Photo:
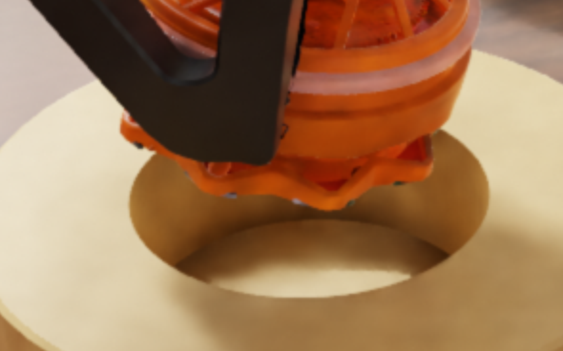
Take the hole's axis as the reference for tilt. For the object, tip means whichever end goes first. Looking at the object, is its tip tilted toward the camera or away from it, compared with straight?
away
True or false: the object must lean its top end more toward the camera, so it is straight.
False
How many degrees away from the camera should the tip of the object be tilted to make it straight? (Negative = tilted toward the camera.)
-3°
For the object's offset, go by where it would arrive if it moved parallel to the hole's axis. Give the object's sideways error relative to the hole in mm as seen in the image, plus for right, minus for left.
-3.8 mm
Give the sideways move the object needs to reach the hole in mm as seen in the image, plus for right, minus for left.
+3.8 mm
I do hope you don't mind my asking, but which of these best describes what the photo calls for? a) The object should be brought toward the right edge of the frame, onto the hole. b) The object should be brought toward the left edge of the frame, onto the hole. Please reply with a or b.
a
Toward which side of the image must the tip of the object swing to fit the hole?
Right
